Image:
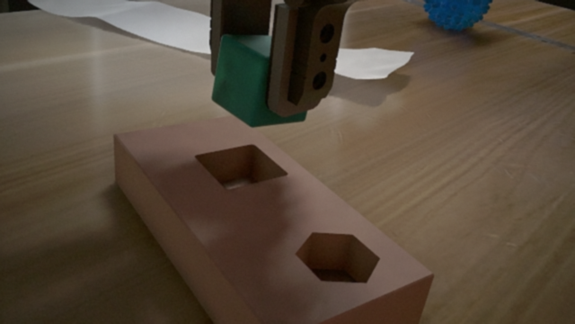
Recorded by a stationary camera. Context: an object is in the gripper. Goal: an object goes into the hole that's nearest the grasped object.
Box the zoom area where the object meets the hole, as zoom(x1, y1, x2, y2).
zoom(160, 10, 380, 230)
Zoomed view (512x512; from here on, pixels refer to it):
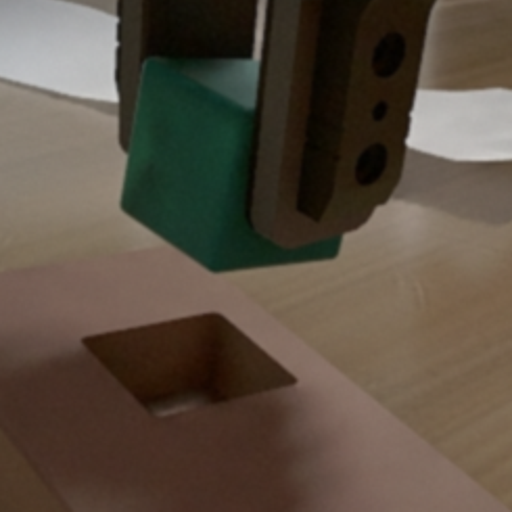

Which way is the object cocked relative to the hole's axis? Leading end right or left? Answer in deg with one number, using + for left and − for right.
+6

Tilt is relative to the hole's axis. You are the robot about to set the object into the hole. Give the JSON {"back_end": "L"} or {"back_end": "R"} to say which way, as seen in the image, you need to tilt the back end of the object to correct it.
{"back_end": "L"}

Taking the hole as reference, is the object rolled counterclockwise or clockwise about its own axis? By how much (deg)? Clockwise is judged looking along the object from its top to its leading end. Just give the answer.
6° counterclockwise

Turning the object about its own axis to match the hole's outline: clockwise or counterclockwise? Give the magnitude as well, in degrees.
6° clockwise

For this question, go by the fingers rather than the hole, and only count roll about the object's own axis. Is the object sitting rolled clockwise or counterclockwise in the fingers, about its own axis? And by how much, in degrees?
2° clockwise

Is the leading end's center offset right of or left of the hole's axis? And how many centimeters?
0.46 cm right

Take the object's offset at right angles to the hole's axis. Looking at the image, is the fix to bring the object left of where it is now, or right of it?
The fix is to bring it left.

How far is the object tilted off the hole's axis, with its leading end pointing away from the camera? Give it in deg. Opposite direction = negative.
-4

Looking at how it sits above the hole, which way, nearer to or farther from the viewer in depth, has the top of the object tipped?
Away from the viewer
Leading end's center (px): (228, 236)
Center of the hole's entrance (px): (188, 360)
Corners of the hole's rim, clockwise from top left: (77, 338), (217, 310), (301, 382), (154, 418)
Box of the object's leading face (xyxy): [114, 201, 340, 277]
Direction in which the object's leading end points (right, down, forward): [-0.21, 0.88, 0.42]
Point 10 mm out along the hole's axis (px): (193, 308)
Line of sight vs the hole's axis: 60°
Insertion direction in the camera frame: [-0.12, 0.87, 0.48]
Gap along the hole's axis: 2.27 cm
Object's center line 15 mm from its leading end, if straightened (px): (237, 148)
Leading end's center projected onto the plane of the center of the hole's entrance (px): (215, 357)
